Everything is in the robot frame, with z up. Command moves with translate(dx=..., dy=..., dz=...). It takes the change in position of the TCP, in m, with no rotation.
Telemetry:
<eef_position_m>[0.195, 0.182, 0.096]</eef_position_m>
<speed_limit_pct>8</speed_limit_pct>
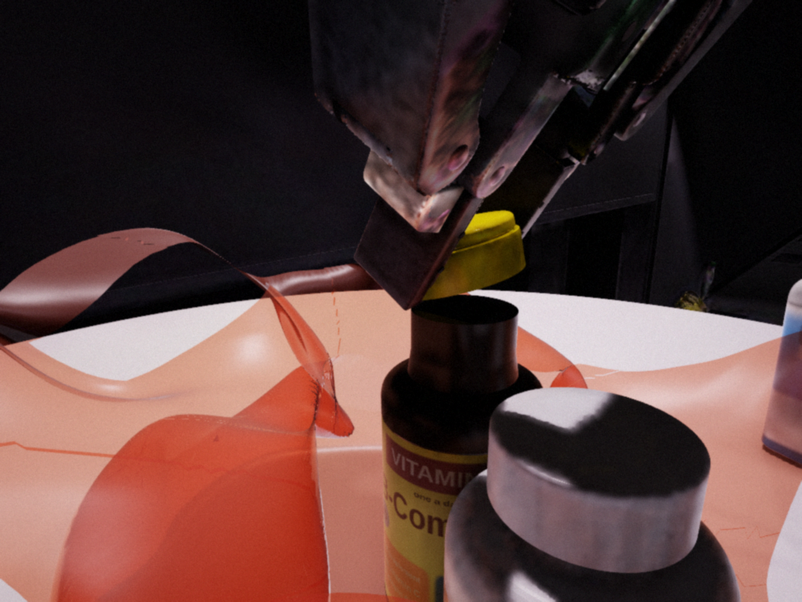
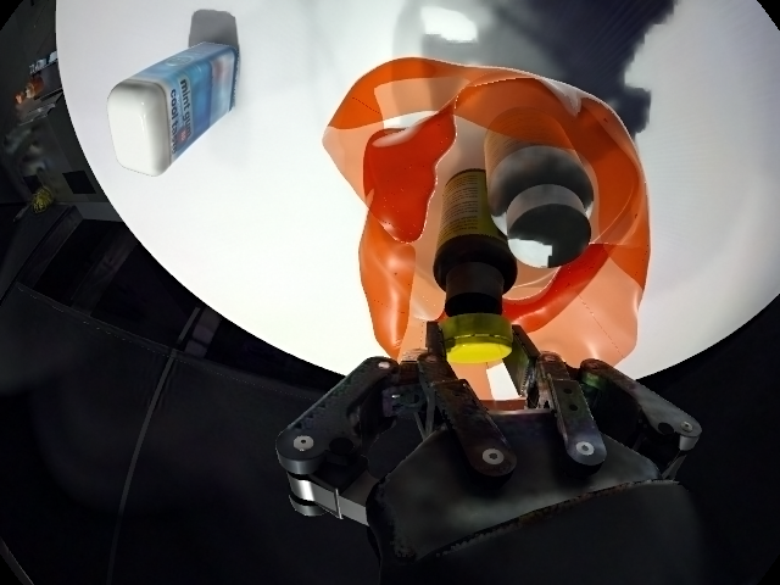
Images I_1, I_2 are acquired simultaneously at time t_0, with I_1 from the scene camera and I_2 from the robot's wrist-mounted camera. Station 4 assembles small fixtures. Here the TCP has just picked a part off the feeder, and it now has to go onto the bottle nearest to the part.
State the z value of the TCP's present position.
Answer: 0.096 m

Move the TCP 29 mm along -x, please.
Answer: translate(dx=-0.029, dy=0.000, dz=0.000)

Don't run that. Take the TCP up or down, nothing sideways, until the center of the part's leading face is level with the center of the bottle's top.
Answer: translate(dx=0.000, dy=0.000, dz=-0.009)
